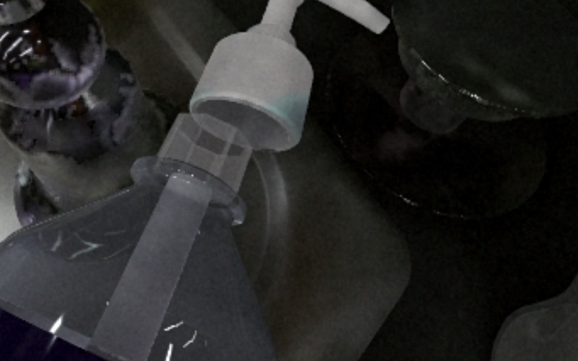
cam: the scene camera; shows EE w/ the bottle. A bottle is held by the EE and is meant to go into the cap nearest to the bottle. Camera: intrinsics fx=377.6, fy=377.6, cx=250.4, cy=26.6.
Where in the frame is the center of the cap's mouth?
(242, 125)
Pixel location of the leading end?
(212, 136)
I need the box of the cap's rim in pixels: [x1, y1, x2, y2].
[196, 98, 289, 148]
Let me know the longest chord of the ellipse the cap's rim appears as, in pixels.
97
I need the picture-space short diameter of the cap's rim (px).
39
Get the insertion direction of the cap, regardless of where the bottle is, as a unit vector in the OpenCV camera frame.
[0.29, -0.75, 0.60]
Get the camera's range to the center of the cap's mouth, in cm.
8.1 cm
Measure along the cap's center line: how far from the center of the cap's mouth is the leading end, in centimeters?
0.21 cm
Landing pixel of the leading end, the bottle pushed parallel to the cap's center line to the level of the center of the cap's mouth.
(215, 128)
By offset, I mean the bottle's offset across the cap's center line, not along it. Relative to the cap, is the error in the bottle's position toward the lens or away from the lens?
Away from the lens
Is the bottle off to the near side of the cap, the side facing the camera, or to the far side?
far
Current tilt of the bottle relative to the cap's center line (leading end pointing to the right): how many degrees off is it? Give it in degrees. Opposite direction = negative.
3
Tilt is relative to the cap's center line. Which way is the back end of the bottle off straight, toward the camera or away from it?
Toward the camera, by 5°.
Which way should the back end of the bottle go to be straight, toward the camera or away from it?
Away from the camera, by 5°.
